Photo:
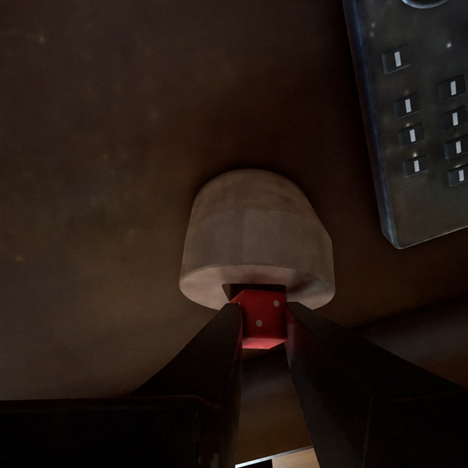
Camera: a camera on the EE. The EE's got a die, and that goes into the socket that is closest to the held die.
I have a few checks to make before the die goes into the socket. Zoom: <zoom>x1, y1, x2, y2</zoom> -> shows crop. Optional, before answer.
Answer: <zoom>200, 250, 320, 370</zoom>
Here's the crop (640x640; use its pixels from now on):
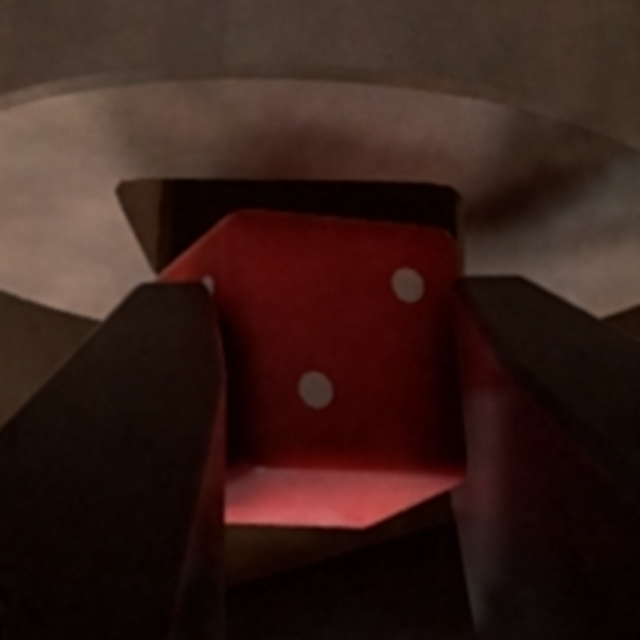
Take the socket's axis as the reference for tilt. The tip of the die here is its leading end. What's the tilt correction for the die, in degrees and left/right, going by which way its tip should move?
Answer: 6° right
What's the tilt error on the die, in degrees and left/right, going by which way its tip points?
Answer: 6° left
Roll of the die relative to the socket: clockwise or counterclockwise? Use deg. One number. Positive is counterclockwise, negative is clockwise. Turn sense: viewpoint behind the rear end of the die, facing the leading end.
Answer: -29
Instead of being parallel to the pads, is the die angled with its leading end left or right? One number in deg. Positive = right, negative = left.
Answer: -1
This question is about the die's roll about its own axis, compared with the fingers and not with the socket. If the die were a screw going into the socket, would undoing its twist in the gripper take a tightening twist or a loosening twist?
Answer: It would take a loosening twist of 20 degrees.
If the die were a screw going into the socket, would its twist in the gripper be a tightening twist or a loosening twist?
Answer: It would be a tightening twist of 20 degrees.
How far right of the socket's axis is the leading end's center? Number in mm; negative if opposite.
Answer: 0.0
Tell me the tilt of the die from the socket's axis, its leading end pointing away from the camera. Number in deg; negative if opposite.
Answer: 1
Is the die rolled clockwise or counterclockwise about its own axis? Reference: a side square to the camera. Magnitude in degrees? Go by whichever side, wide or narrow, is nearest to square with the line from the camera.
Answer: 26 degrees clockwise
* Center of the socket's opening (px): (297,237)
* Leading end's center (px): (297,250)
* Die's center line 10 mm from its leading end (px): (310,425)
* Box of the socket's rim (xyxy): [105, 177, 466, 290]
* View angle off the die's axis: 71 degrees
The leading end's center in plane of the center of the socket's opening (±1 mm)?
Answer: Yes
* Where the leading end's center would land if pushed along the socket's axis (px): (297,235)
